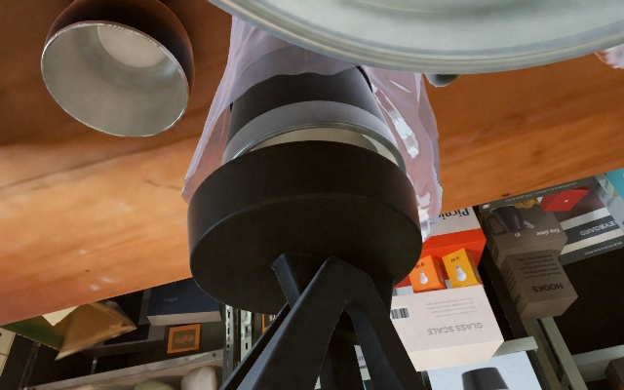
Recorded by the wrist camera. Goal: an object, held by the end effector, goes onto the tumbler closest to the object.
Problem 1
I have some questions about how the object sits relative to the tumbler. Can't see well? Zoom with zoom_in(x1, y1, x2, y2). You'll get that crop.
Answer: zoom_in(100, 0, 470, 370)
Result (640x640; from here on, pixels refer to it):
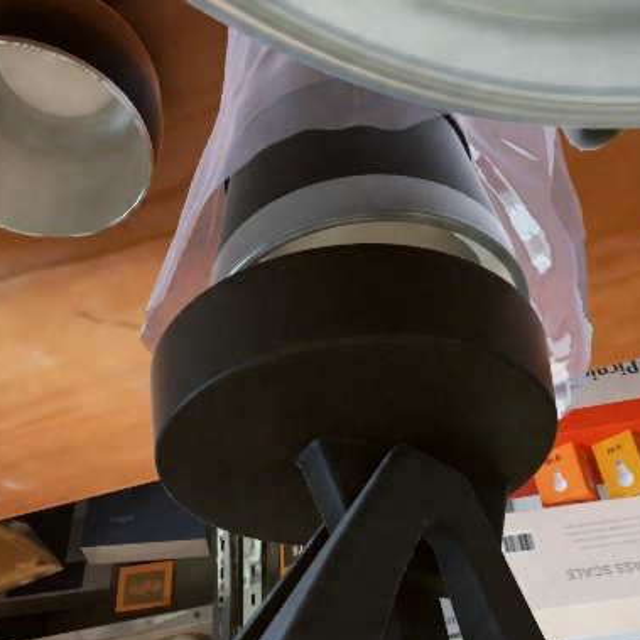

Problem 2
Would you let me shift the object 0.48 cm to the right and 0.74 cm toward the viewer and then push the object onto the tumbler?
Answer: No. That move goes the wrong way. Move the object 0.48 cm to the right and 0.74 cm away from the viewer. Then guide it straight on.
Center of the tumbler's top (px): [370, 338]
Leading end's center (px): [352, 385]
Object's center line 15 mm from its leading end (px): [359, 453]
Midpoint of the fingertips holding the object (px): [405, 484]
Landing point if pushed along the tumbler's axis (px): [344, 319]
